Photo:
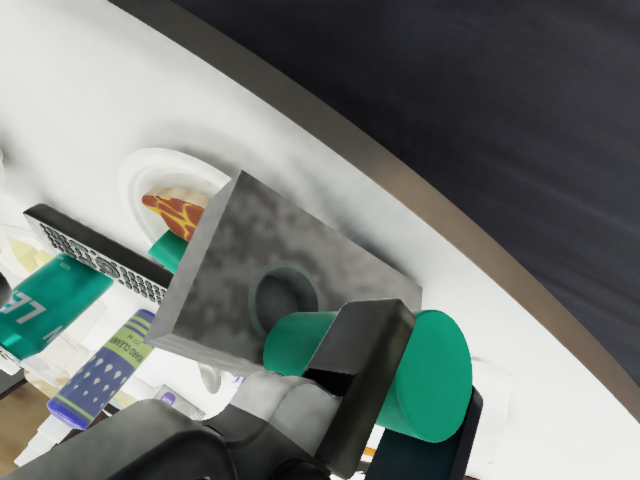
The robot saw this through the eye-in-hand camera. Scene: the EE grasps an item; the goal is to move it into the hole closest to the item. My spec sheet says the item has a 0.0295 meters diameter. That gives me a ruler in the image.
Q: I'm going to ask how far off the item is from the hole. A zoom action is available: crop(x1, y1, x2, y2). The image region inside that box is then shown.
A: crop(170, 100, 550, 480)
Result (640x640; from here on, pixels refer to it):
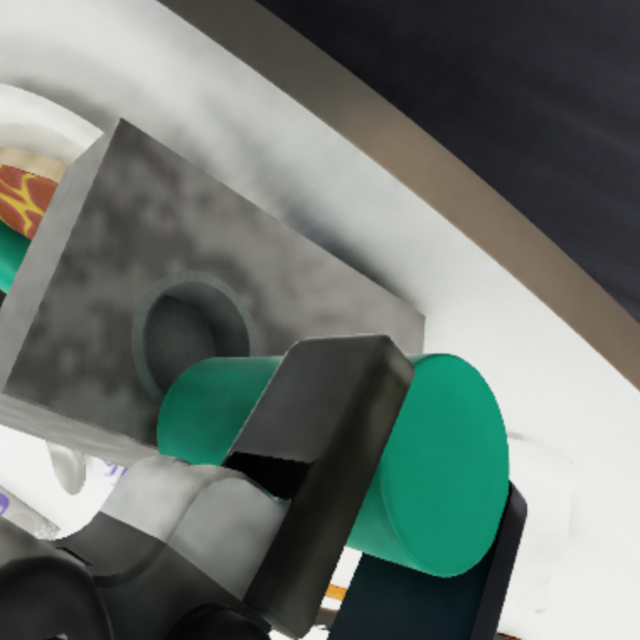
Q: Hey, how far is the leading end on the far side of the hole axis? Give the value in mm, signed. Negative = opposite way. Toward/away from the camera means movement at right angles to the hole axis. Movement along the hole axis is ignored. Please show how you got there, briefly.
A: Leading end at [216, 426], hole at [199, 343]
Gap along the axis ≈ 9.7 mm
Pushed straight in, it lands at [191, 429]
Its miss has a component of 22.3 px towards the camera
Scale that way ≈ 3.53 px/mm
Offset = 22.3 / 3.53 = 6.3 mm
Final answer: -6.3
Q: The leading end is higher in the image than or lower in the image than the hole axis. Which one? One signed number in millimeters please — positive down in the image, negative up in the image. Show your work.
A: Leading end at [216, 426], hole at [199, 343]
Gap along the axis ≈ 9.7 mm
Pushed straight in, it lands at [191, 429]
Its miss has a component of 82.2 px down in the image
Scale that way ≈ 4.33 px/mm
Offset = 82.2 / 4.33 = 19.0 mm
Final answer: 19.0
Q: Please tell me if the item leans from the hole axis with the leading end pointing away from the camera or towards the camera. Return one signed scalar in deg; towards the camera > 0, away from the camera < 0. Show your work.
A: Leading end at [216, 426]
50 mm back along its center line: [397, 452]
If it were straight, that would be at [400, 406]
The difference has a component of 11.5 px towards the camera
At about 4.09 px/mm, that's 11.5 / 4.09 = 2.8 mm
Its tail end leans asin(2.8 / 50) = 3° that way, so its leading end points away from the camera
Final answer: -3
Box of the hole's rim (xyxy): [142, 281, 249, 410]
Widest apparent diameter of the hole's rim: 130 px
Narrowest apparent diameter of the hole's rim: 105 px
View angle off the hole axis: 35°
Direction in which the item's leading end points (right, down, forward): [-0.60, 0.17, 0.78]
